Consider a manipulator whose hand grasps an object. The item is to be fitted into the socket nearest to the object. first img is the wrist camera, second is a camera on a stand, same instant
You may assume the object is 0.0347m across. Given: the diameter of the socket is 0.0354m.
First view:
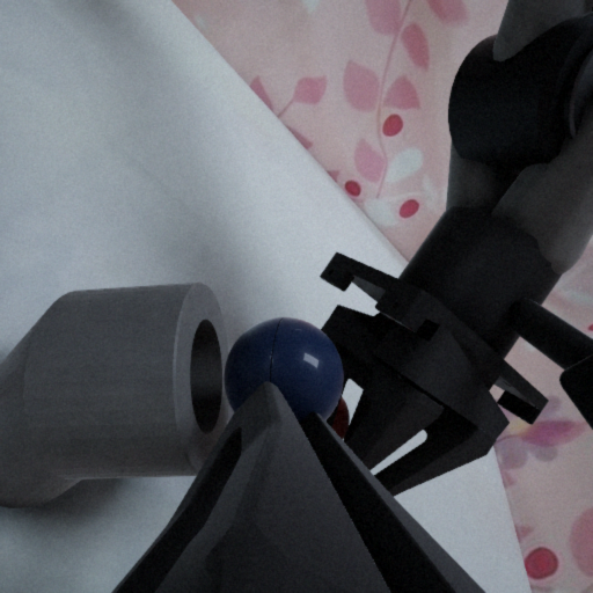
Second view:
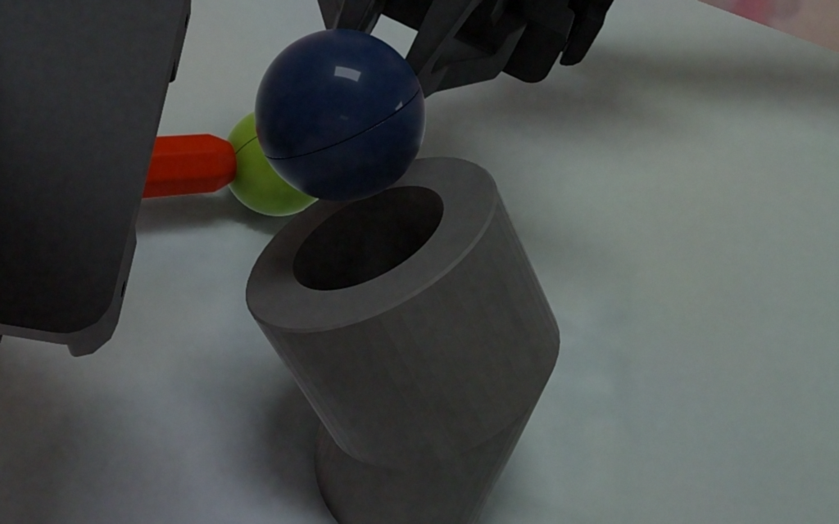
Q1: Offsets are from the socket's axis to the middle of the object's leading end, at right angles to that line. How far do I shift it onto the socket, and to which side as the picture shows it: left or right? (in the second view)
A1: 5.9 mm to the left
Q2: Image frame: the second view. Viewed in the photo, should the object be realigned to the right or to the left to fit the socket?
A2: Left
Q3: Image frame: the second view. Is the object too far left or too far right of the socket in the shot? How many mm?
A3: Right, 5.9 mm
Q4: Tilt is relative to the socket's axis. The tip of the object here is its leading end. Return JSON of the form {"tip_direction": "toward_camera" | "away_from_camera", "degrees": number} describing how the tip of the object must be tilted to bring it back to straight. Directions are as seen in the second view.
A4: {"tip_direction": "away_from_camera", "degrees": 6}
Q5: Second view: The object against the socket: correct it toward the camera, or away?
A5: toward the camera
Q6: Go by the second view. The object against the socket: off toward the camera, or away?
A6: away
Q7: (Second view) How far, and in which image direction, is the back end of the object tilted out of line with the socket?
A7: 3° to the right
